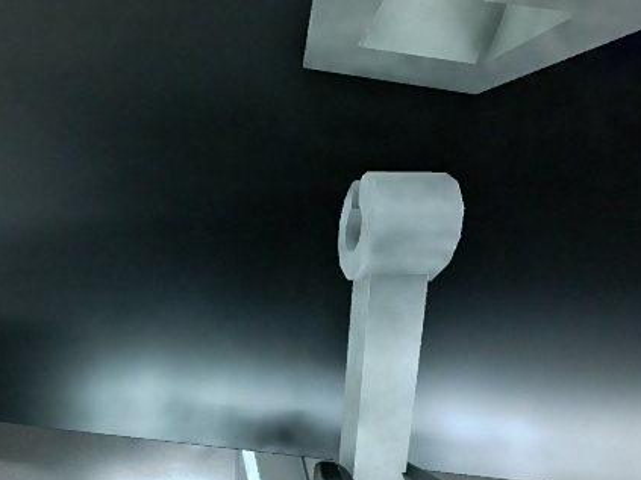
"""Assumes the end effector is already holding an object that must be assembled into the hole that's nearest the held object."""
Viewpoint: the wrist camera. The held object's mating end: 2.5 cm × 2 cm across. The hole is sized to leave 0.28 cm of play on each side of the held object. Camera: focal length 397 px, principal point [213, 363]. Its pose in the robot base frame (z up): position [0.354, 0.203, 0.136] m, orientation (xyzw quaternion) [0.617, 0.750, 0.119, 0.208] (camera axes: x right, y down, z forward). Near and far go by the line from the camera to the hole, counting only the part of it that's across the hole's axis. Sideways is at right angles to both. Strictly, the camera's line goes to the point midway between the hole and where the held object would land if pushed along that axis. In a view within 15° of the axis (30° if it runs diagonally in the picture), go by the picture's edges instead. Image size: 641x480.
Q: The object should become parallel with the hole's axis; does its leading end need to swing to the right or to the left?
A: right

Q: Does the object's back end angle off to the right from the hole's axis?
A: yes

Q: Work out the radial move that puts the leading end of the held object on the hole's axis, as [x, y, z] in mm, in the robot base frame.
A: [0.0, -4.9, 19.1]

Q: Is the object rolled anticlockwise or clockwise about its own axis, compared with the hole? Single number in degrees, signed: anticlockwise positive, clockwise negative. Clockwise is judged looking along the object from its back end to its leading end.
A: -8

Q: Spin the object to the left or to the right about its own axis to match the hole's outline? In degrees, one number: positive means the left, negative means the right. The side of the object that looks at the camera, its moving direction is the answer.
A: 8

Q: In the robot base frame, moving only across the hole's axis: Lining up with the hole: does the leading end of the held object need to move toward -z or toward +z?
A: +z

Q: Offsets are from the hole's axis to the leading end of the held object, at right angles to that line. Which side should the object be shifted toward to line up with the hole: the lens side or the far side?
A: the lens side

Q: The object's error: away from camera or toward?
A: Away from the camera.

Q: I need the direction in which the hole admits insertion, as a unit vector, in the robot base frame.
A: [-1.00, 0.00, 0.00]

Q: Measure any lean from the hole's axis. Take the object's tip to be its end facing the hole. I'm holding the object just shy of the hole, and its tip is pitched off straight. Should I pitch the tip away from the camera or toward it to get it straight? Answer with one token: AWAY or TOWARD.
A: TOWARD

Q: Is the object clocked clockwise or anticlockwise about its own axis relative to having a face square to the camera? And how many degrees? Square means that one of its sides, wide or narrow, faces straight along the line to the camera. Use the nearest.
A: clockwise, 23°

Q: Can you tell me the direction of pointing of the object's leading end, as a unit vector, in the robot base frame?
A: [-0.95, -0.18, -0.25]

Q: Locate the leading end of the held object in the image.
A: [398, 176]

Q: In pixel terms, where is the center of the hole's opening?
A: [444, 33]

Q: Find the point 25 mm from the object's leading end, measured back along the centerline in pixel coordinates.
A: [388, 282]

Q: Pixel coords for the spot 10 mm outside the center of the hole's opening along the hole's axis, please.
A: [422, 100]

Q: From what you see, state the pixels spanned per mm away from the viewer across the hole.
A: 2.0

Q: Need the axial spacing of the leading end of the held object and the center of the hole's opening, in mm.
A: 22.5 mm

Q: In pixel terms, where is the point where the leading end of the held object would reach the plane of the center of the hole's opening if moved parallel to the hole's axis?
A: [436, 63]

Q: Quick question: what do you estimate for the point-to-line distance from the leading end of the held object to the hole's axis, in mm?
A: 19.7 mm
